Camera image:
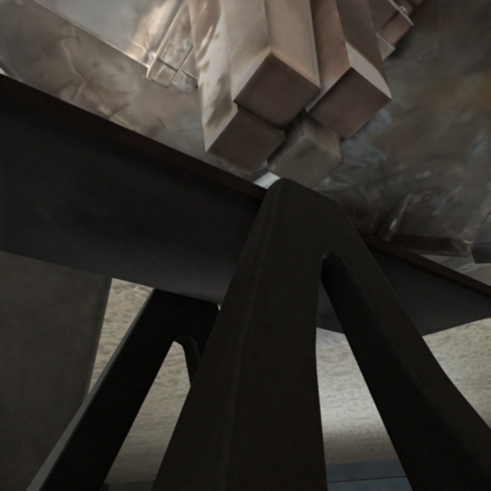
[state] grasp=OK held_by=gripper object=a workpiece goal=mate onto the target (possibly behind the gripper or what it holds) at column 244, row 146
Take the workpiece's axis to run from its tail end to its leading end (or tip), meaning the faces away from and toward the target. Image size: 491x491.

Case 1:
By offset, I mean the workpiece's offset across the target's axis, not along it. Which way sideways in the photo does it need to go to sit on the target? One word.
right
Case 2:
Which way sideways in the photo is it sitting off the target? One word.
left
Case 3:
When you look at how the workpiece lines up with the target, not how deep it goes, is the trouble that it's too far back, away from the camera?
No
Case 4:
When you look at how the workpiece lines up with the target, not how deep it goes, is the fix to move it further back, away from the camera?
Yes
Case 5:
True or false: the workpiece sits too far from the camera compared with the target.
False
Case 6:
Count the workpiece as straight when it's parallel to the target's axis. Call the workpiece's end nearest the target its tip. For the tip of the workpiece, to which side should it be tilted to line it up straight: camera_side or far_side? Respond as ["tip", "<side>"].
["tip", "far_side"]
